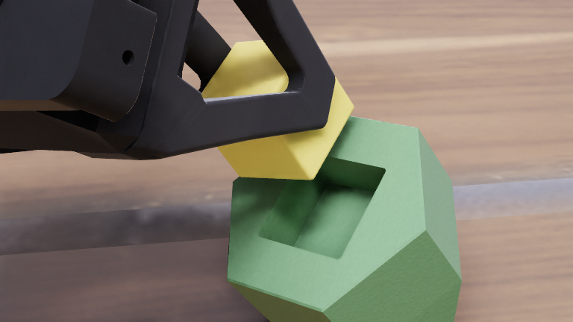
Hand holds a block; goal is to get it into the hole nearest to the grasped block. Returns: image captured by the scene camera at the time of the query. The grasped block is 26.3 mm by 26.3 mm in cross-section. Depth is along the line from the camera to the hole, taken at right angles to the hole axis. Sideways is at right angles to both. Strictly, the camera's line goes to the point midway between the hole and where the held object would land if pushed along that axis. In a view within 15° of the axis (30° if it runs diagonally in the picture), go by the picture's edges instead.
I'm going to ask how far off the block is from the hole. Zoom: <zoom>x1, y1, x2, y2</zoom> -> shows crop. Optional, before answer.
<zoom>200, 20, 500, 320</zoom>
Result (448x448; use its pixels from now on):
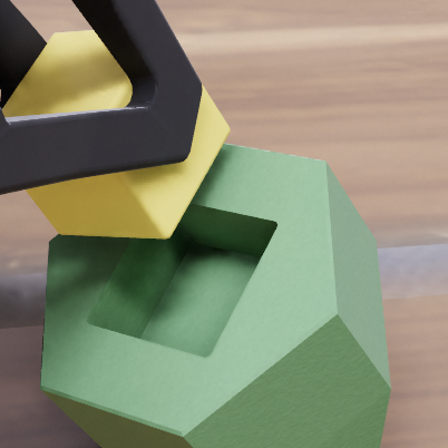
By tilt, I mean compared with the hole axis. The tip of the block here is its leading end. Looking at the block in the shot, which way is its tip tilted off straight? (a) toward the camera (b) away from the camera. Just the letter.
a
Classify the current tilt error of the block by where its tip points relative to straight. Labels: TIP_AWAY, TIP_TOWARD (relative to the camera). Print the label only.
TIP_TOWARD
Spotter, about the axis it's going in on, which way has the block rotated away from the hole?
Counterclockwise
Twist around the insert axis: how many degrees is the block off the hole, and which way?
5.9°, counterclockwise
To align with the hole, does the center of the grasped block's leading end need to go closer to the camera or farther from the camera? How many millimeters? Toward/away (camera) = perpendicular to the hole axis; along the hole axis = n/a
Closer, 17 mm
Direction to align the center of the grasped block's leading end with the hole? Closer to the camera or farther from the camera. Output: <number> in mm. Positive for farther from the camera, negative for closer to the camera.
-17
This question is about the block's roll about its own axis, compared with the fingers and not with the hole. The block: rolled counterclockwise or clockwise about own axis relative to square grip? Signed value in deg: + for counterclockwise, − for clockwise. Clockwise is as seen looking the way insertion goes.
1.2
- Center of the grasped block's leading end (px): (145, 183)
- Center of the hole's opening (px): (180, 273)
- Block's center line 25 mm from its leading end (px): (76, 85)
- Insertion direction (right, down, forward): [0.45, 0.55, 0.70]
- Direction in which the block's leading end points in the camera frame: [0.48, 0.66, 0.58]
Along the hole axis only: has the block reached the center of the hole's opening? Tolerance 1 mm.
No
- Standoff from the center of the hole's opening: 6 mm
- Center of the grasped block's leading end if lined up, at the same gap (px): (166, 256)
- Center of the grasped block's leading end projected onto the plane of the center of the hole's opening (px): (159, 201)
